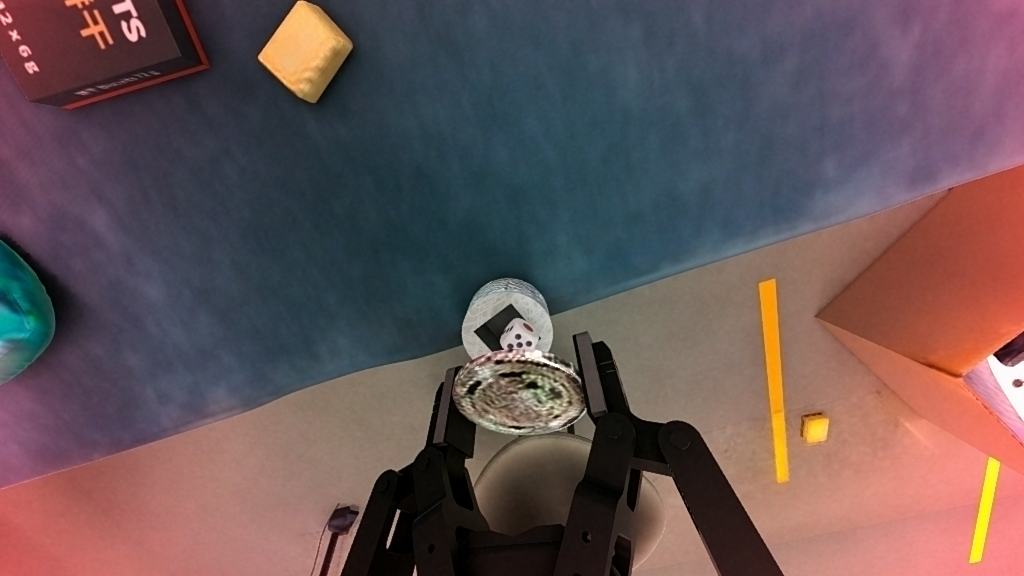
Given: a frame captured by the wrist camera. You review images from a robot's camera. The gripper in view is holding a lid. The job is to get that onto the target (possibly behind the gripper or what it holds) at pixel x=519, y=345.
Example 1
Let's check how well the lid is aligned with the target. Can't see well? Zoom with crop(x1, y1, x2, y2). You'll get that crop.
crop(410, 260, 620, 470)
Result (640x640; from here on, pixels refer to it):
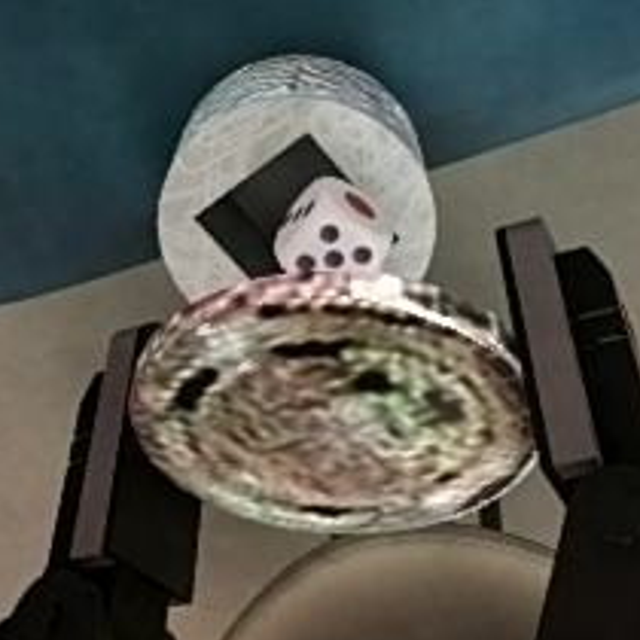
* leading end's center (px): (338, 408)
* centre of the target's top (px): (334, 259)
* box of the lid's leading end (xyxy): [133, 271, 547, 512]
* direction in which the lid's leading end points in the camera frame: [0.04, -0.61, 0.79]
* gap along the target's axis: 43.7 mm
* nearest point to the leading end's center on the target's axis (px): (337, 406)
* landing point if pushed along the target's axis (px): (334, 260)

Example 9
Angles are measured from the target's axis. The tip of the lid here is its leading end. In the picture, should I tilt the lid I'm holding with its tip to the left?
Yes

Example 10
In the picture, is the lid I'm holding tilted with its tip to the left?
No

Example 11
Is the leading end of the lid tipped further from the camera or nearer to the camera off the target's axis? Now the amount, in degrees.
19 degrees nearer

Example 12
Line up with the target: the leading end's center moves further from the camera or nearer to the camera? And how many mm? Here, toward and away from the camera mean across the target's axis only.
0.2 mm nearer
